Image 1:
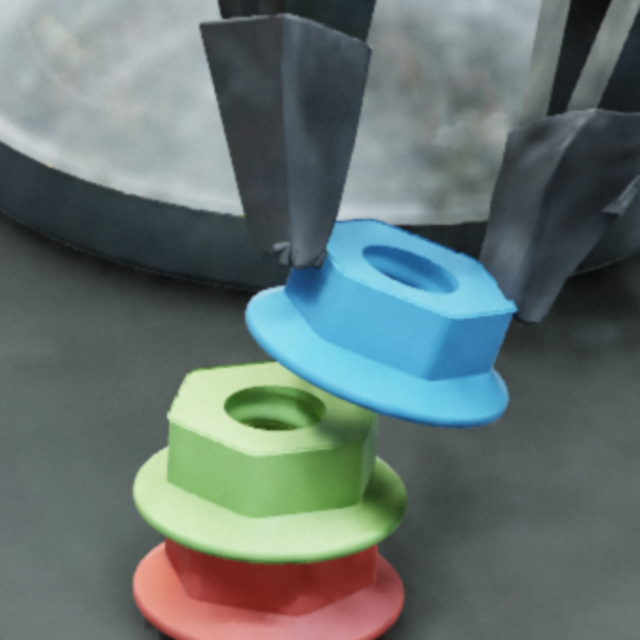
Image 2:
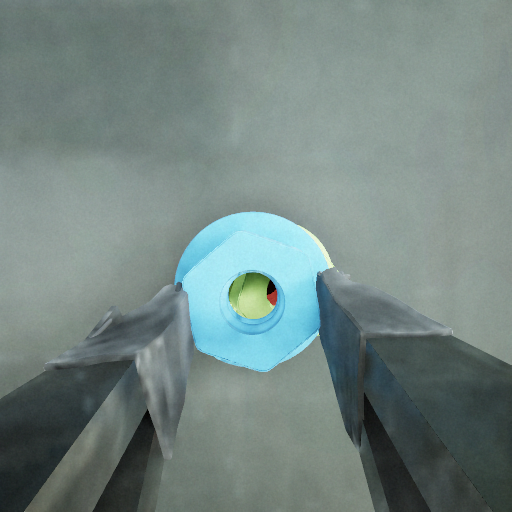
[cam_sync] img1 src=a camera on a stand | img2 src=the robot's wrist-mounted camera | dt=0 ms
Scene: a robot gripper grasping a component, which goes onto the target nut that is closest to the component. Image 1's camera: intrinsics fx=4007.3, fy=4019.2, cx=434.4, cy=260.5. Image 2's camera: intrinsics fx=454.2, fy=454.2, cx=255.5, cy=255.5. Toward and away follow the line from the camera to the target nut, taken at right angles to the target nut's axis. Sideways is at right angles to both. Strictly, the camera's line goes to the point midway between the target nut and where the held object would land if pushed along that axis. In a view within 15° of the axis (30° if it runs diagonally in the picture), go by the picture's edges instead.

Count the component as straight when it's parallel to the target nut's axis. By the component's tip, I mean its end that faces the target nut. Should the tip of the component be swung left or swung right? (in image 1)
It should be swung right.

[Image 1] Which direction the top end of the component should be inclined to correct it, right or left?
It should be inclined to the left.

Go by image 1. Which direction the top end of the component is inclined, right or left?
It is inclined to the right.

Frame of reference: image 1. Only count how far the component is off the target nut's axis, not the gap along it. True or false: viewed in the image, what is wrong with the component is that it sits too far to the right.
True

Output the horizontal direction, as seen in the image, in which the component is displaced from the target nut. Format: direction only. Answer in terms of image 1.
right

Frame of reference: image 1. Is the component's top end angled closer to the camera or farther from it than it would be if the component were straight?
It's angled farther from the camera.

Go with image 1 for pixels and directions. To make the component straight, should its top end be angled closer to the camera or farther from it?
It should be angled closer to the camera.

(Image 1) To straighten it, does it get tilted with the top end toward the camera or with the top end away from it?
Top toward
